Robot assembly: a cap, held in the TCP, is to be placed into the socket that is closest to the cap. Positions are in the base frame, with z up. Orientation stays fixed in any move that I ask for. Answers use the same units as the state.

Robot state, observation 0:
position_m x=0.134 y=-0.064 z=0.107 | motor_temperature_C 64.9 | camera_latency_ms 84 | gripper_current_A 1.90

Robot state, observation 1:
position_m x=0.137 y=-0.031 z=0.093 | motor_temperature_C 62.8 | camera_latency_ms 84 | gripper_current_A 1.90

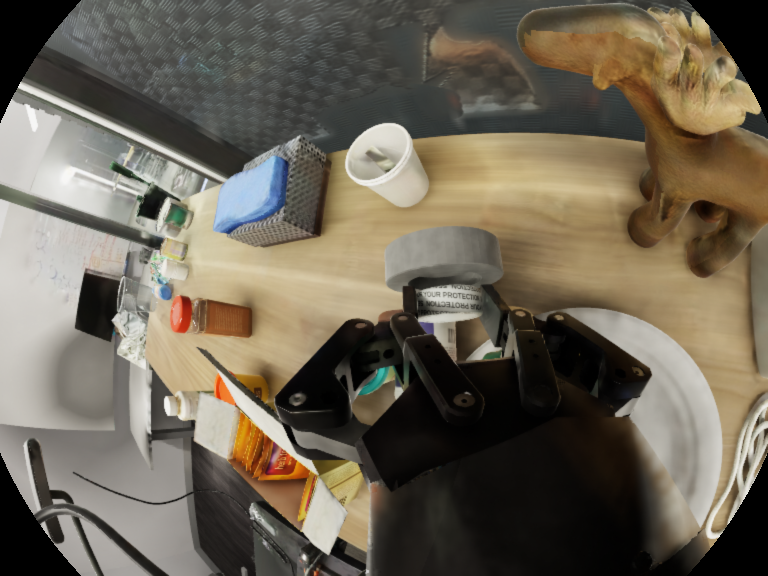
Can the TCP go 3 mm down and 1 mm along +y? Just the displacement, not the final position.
x=0.000 y=0.001 z=-0.003

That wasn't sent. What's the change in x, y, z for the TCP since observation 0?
x=0.003 y=0.033 z=-0.014
